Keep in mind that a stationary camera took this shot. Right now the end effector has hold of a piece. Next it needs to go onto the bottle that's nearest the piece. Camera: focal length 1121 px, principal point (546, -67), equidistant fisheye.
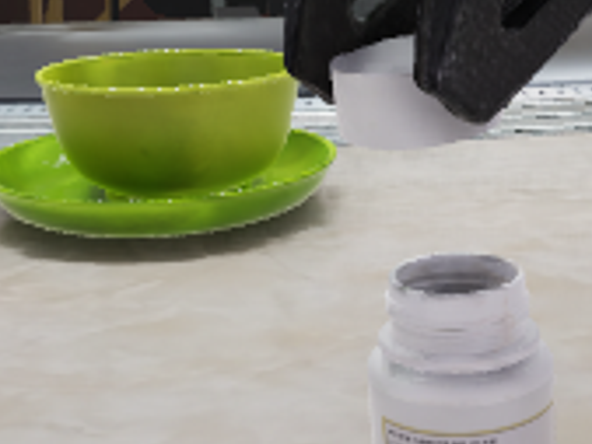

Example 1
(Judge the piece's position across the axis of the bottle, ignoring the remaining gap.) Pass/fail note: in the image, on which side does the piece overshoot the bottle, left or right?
Left

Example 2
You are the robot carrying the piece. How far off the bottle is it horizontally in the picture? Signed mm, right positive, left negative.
-5 mm

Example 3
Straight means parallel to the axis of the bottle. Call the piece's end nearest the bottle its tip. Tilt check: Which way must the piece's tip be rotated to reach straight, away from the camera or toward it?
The tip must be rotated 5° toward the camera.

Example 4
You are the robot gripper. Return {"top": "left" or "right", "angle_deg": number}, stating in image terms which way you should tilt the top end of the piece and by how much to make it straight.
{"top": "right", "angle_deg": 5}

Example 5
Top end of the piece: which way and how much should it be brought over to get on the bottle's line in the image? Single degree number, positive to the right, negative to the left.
5°
